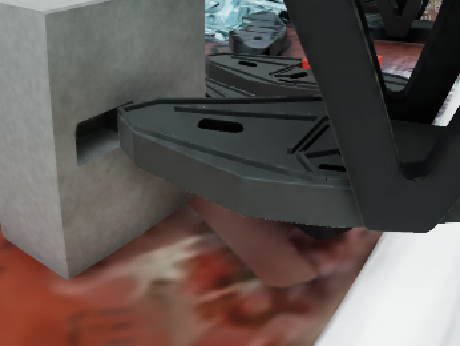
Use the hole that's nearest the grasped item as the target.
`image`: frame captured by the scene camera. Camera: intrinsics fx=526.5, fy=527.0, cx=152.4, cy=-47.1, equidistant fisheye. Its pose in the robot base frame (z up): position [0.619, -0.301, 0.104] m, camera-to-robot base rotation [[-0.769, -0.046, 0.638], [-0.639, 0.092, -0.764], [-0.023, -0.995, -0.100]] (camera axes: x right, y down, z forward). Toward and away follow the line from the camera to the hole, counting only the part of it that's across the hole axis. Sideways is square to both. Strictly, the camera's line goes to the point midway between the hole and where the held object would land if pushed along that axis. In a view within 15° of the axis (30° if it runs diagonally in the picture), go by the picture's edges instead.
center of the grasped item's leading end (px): (119, 126)
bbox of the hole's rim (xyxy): [74, 99, 135, 167]
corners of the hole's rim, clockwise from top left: (74, 124), (134, 99), (135, 138), (77, 167)
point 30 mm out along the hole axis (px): (196, 163)
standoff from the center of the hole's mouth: 0.29 cm
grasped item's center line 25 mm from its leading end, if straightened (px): (194, 151)
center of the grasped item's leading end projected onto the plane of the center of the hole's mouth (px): (111, 123)
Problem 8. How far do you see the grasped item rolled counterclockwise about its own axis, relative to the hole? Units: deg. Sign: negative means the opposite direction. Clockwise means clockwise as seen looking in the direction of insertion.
+2
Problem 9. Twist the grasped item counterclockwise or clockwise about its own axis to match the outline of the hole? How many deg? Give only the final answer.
2° clockwise
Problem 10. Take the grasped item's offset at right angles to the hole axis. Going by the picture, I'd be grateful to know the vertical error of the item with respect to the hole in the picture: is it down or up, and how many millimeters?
Up, 2.8 mm
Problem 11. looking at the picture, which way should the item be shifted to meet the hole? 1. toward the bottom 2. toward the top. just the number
1
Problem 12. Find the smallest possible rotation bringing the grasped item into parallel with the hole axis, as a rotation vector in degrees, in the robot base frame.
[0, -1, -15]
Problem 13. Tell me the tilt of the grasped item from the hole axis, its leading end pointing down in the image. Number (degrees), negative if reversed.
+9
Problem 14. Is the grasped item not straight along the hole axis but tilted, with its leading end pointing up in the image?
no
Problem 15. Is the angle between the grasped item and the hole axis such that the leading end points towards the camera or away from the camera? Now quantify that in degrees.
12° towards
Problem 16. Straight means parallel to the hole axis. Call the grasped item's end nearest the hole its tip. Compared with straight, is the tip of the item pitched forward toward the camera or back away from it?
The tip is pitched forward toward the camera.
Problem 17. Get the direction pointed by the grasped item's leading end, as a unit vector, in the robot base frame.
[0.97, 0.26, -0.02]
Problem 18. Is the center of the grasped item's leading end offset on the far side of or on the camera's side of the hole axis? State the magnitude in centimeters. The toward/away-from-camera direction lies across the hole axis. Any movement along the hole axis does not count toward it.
0.04 cm to the far side
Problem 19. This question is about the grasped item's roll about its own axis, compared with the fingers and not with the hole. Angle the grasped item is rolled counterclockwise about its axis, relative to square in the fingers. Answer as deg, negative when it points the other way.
+1
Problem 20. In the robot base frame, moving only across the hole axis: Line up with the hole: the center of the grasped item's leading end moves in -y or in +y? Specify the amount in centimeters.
0.19 cm +y
